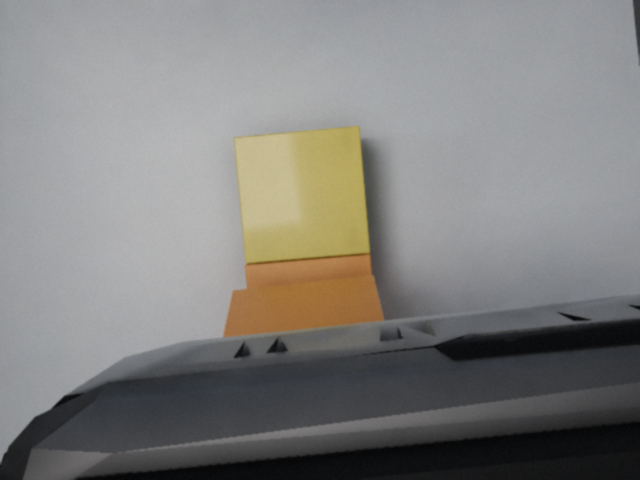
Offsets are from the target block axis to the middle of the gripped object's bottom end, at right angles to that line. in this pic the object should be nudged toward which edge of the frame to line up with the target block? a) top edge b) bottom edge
a
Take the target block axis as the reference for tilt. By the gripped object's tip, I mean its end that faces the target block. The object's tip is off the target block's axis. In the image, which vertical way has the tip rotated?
Up
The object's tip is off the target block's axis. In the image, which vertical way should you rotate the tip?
Down
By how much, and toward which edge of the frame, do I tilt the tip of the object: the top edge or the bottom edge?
16.4° toward the bottom edge
